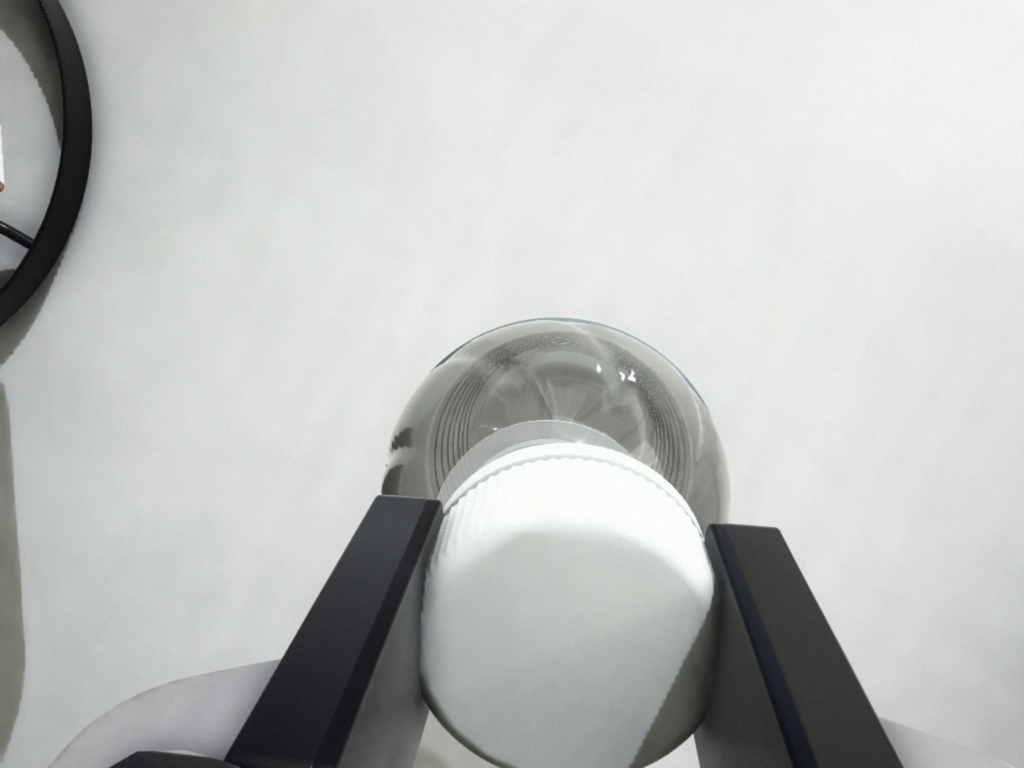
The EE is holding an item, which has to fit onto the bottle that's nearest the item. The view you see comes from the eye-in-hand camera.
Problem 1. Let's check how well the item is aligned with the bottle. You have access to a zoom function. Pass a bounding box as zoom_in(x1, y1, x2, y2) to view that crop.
zoom_in(320, 278, 810, 768)
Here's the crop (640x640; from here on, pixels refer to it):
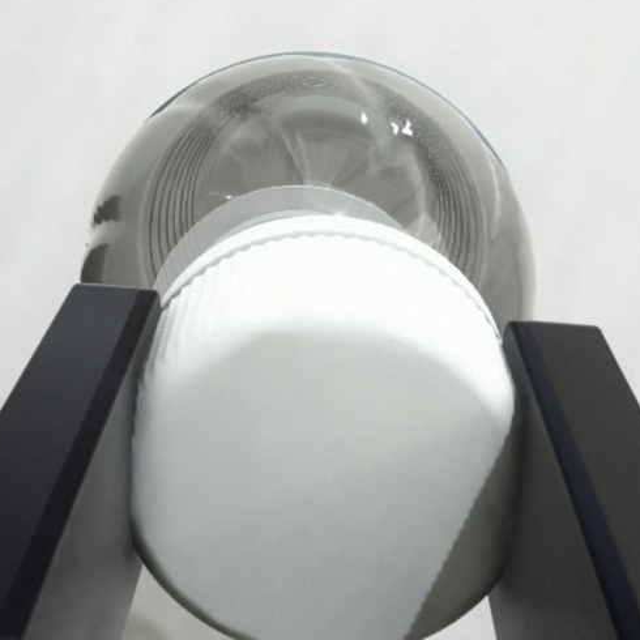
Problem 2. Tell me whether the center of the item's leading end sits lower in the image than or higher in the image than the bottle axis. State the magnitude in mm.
0.6 mm higher
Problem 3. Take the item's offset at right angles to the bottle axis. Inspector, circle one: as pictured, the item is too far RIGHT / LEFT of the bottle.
Right
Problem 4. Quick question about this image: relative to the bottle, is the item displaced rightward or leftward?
It's displaced rightward.
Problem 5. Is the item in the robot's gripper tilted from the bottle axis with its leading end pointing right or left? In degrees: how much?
0.6° left
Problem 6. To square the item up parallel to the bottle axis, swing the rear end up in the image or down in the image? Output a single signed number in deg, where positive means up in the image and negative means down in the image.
15.4
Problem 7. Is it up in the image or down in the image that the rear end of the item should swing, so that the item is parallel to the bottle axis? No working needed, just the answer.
up
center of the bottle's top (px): x=296, y=340
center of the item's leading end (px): x=321, y=386
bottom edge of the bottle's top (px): x=296, y=496
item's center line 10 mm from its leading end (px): x=322, y=455
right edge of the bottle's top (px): x=454, y=343
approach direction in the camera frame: [0.07, -0.01, 1.00]
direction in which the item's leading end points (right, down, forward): [0.06, -0.28, 0.96]
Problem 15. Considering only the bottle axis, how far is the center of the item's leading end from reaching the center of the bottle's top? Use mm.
Hard to tell when looking along the axis: roughly 14 to 26 mm. A side view would settle it.
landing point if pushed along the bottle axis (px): x=321, y=335
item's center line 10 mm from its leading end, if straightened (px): x=320, y=421
